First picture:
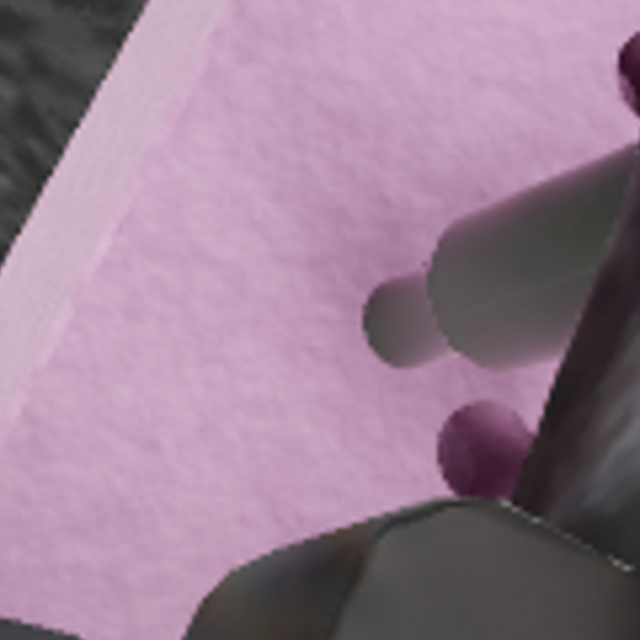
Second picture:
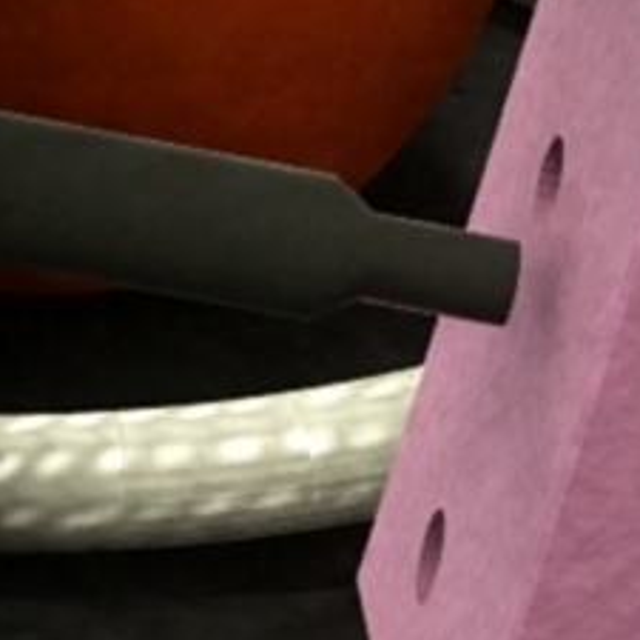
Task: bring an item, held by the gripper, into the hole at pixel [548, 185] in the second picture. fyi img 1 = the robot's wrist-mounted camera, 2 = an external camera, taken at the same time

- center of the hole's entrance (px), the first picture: (487, 454)
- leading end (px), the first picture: (405, 323)
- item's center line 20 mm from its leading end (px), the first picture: (562, 268)
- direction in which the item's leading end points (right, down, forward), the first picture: [-0.48, 0.26, 0.84]
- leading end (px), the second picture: (510, 283)
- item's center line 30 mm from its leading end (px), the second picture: (79, 202)
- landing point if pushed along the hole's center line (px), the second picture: (548, 292)
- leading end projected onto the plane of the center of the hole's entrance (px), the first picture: (389, 328)
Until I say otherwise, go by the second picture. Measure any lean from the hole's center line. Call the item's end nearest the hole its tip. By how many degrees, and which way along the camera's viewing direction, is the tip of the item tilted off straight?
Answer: 4° toward the camera
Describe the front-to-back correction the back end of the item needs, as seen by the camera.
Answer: Leaning toward the camera
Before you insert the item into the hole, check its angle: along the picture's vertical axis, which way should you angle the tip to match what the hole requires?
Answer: Down
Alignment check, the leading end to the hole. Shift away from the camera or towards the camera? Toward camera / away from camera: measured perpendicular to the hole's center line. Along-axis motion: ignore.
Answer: away
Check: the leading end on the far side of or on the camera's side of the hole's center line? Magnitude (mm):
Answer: camera's side, 7.4 mm
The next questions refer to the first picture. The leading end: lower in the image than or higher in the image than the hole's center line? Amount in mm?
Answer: higher, 9.4 mm
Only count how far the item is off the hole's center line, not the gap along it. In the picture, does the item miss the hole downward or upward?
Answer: It misses upward in the picture.
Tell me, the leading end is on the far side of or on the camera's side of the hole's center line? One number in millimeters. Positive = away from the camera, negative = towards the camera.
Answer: -4.3
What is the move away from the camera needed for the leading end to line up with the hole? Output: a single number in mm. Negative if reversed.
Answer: 4.3
